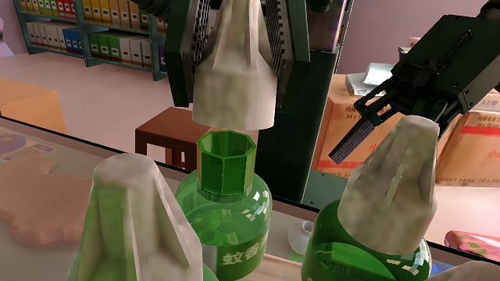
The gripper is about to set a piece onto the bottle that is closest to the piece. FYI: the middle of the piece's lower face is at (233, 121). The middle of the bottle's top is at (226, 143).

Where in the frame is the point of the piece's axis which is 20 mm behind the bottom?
(237, 59)
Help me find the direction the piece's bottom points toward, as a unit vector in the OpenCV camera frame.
[-0.09, 0.96, 0.26]
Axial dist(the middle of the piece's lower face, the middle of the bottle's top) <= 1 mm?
No
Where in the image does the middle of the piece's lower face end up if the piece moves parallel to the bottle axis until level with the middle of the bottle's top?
(231, 147)
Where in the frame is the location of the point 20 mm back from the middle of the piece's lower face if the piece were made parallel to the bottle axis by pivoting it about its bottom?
(237, 61)
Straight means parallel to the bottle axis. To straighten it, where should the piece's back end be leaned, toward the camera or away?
It should be leaned toward the camera.
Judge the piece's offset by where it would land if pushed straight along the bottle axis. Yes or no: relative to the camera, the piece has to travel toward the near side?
No
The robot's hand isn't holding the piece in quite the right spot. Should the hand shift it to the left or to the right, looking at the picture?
It should shift it to the left.
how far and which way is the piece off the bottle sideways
1.7 mm right
